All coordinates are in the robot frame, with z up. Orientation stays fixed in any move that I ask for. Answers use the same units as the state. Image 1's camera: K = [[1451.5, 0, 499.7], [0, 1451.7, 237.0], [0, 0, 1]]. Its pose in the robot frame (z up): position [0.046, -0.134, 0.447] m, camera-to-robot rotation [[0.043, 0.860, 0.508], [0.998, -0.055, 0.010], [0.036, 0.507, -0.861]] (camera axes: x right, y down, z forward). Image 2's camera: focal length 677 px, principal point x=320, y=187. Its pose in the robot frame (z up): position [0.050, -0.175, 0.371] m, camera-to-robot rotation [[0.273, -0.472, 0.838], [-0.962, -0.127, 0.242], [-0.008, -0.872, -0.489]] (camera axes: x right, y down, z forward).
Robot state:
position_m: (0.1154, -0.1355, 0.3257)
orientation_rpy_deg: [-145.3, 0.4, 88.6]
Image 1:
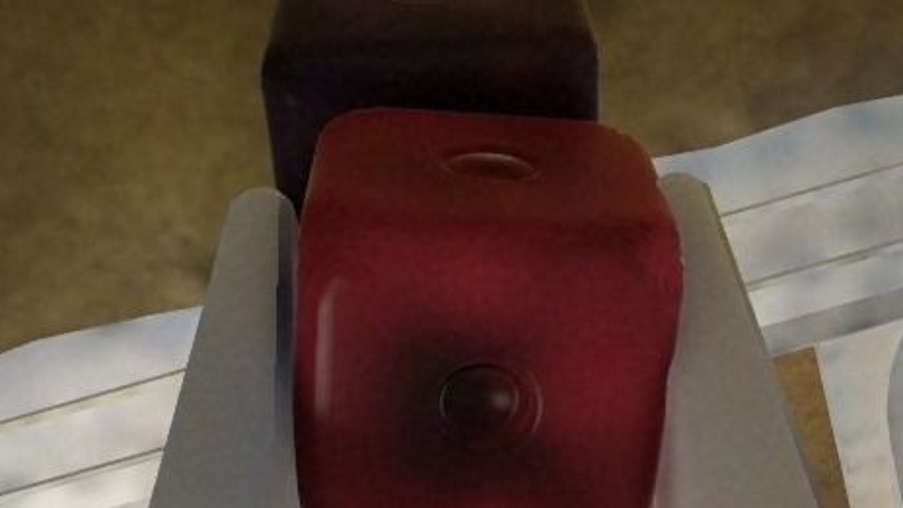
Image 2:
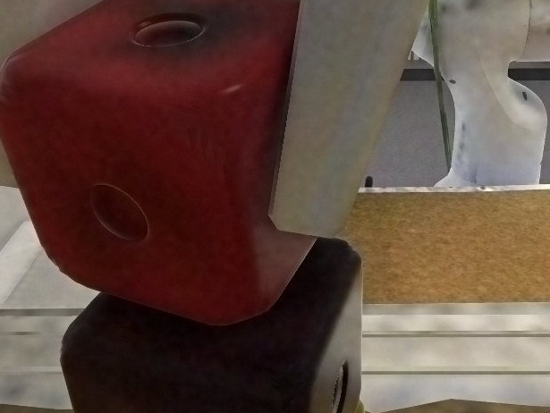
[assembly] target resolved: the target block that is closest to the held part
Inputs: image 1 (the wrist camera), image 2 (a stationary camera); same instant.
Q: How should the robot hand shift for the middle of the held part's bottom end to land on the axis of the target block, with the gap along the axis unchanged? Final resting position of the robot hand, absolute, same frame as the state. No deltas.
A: (0.1114, -0.1391, 0.3257)
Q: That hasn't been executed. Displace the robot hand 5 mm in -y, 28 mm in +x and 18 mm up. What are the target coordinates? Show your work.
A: Now at (0.1154, -0.1355, 0.3257)
Move by (0.0280, -0.0050, 0.0180)
x: 0.1154 + 0.0280 = 0.1434
y: -0.1355 - 0.0050 = -0.1405
z: 0.3257 + 0.0180 = 0.3437
Final answer: (0.1434, -0.1405, 0.3437)
